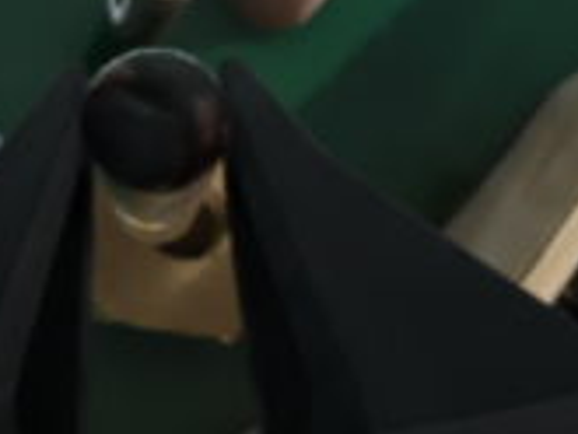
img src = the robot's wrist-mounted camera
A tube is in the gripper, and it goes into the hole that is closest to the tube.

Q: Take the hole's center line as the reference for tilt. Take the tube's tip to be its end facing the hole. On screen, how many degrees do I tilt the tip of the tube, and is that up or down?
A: 3°, down

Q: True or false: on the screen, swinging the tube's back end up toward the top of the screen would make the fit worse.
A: False

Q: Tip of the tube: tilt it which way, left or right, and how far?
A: 9° to the left

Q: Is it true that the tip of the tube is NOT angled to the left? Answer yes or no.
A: yes
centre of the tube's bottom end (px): (155, 204)
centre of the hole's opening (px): (186, 217)
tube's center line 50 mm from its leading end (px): (155, 173)
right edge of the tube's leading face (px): (196, 205)
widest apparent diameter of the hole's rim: 87 px
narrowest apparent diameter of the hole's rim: 84 px
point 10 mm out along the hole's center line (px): (193, 212)
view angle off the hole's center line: 14°

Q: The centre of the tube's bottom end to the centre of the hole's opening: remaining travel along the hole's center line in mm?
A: Unclear when looking along the axis: about 10 to 33 mm. A side view would settle it.
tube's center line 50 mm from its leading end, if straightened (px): (196, 161)
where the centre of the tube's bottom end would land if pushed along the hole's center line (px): (143, 217)
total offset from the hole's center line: 11.8 mm
